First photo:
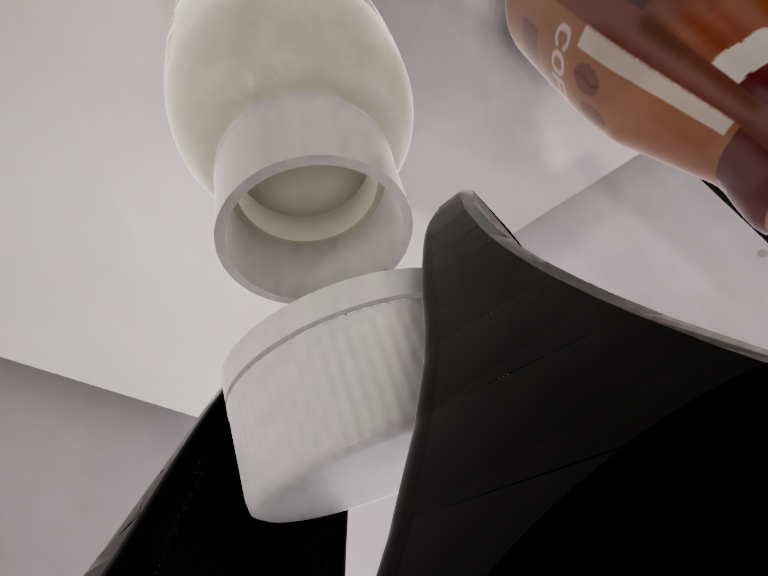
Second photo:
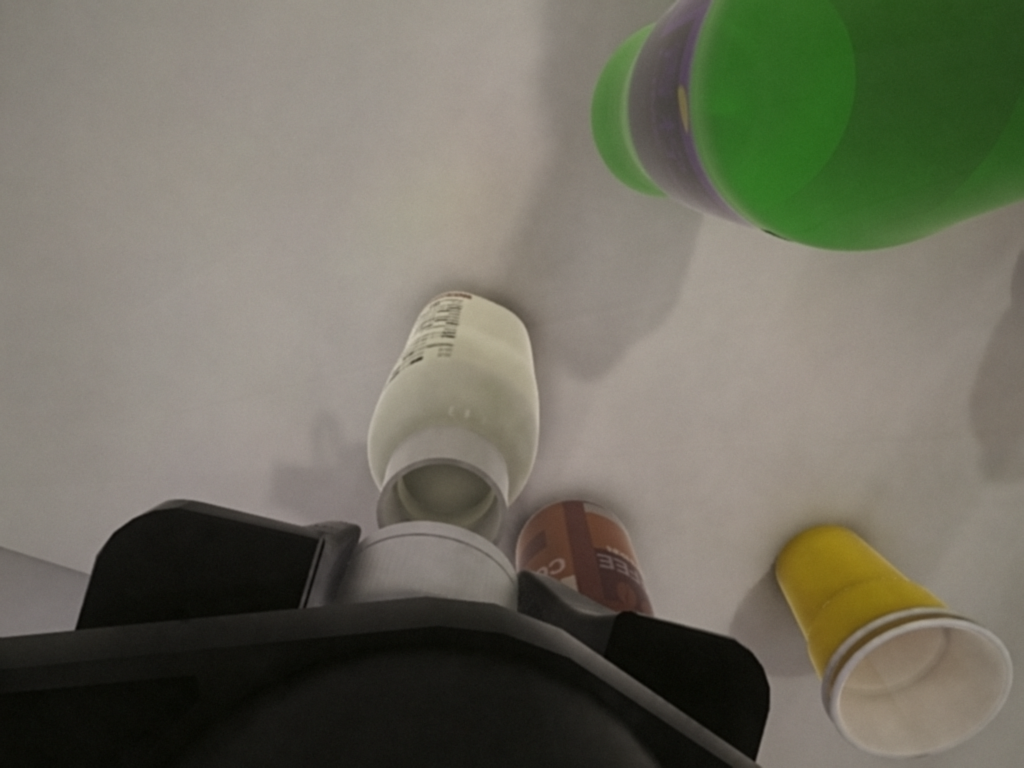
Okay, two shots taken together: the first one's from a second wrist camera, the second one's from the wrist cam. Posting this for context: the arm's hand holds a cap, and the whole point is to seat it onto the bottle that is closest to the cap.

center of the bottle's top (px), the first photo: x=317, y=240
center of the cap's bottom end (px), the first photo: x=360, y=351
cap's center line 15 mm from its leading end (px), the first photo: x=394, y=451
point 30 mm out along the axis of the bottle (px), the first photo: x=344, y=395
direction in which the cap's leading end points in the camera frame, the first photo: [-0.32, -0.80, 0.50]
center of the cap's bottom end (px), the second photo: x=431, y=585
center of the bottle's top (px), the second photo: x=442, y=516
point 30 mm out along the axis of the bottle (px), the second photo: x=430, y=593
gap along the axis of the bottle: 22 mm
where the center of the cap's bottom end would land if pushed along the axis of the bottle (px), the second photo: x=440, y=530
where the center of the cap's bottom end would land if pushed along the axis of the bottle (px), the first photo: x=338, y=249
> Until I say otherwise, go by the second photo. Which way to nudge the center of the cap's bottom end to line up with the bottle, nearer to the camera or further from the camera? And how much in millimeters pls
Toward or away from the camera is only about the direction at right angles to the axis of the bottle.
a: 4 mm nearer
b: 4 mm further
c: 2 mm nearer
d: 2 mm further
a
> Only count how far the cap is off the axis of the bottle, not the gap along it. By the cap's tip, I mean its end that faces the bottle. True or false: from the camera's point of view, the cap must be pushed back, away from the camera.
False
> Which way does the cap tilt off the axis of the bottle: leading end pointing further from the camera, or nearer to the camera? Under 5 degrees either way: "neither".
nearer
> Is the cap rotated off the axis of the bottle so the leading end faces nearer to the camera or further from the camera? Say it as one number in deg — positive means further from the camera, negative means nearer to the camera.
-11
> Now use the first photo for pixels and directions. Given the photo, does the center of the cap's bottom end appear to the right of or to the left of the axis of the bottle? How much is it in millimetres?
right, 3 mm
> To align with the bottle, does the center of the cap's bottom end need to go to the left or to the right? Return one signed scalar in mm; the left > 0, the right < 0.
+3
